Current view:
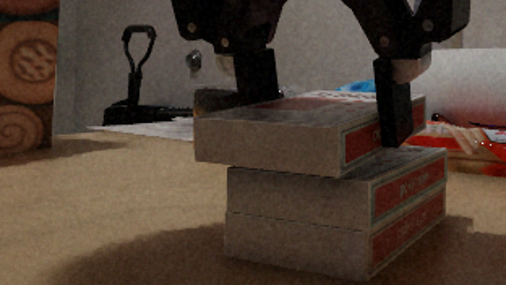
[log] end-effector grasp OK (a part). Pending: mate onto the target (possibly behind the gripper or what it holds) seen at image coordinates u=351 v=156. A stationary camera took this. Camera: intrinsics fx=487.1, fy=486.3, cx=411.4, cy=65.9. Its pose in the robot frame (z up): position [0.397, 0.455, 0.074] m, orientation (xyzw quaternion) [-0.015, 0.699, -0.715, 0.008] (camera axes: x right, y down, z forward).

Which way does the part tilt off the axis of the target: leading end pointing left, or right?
Right

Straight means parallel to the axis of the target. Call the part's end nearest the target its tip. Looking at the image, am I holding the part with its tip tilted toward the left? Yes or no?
No

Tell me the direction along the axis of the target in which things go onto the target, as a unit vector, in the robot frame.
[0.00, 0.00, -1.00]

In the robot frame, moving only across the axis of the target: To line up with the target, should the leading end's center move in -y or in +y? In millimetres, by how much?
Hard to tell from this view: somewhere between 9 mm -y and 5 mm +y. I'd look again from closer, or from another side.

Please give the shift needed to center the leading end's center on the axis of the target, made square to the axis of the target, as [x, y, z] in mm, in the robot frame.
[-10.8, -5.6, 0.0]

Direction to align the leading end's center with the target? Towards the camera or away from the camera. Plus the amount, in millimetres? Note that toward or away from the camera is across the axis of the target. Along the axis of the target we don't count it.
Unclear from this view: somewhere between 5 mm towards and 14 mm away. A closer look or another angle would help.

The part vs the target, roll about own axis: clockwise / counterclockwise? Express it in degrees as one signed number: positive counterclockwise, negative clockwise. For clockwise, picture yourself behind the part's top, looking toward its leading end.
0.9

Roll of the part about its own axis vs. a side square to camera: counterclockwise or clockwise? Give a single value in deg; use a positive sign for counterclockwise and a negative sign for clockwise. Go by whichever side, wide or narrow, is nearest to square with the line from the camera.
-31.7

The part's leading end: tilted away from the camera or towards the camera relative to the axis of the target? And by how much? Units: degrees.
Away, 5.1°

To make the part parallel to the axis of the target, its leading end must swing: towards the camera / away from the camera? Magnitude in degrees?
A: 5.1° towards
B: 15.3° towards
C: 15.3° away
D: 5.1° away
A

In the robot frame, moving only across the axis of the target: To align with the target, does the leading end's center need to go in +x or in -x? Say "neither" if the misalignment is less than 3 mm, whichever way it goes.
-x
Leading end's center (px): [325, 143]
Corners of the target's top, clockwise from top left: [224, 166], [340, 140], [448, 147], [369, 181]
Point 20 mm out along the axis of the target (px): [351, 113]
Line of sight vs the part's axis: 77.2°
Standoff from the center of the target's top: 6 mm
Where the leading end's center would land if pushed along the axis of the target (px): [325, 157]
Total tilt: 5.4°
